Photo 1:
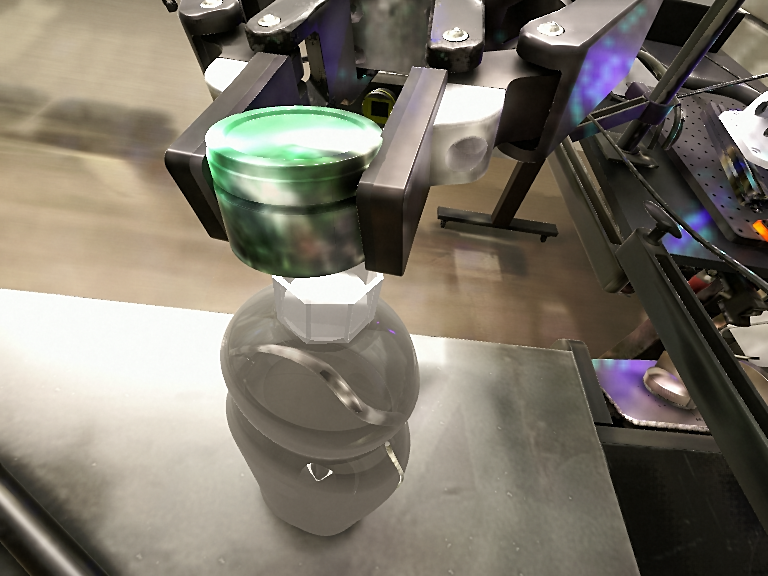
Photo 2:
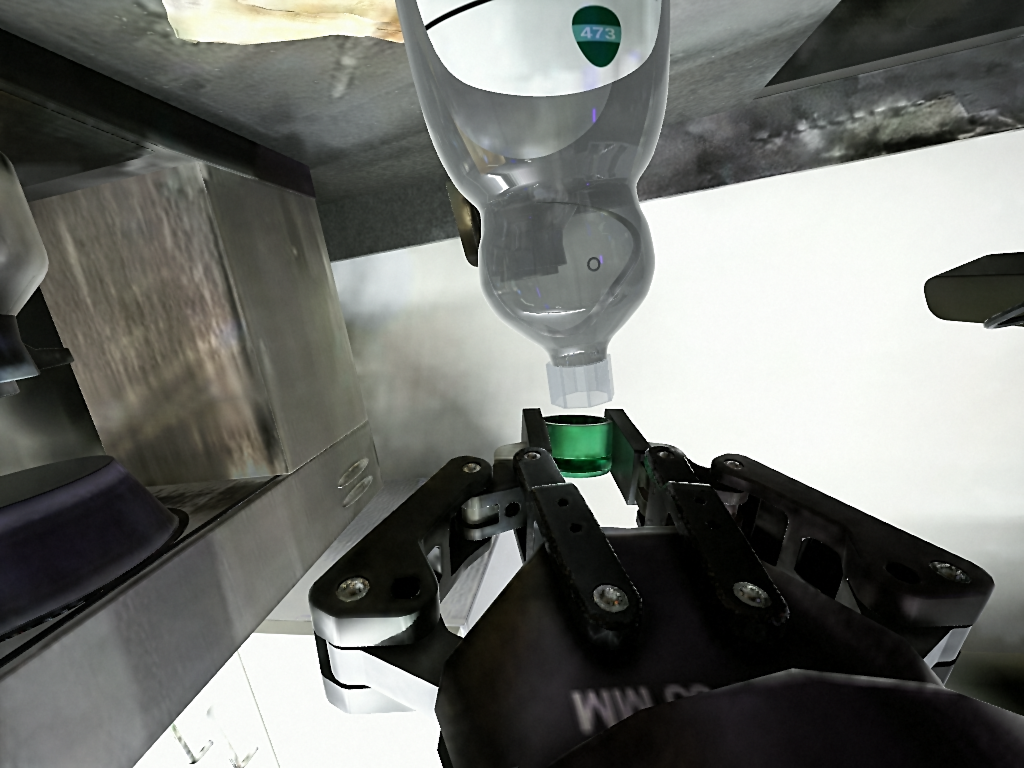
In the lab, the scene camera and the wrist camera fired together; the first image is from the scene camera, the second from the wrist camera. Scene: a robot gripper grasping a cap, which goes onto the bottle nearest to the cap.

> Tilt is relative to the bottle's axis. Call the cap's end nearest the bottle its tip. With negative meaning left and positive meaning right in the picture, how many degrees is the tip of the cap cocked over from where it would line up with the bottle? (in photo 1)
5°
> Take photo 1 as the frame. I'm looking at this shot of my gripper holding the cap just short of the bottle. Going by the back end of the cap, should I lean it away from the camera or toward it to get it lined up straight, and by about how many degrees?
Toward the camera, 12°
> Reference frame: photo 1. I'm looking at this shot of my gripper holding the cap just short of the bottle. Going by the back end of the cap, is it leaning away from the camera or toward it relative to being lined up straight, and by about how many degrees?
Away from the camera, 12°
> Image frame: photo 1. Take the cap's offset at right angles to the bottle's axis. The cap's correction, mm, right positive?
4.3 mm
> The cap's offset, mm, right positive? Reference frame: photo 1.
-4.3 mm
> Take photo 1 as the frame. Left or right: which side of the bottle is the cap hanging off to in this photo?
left
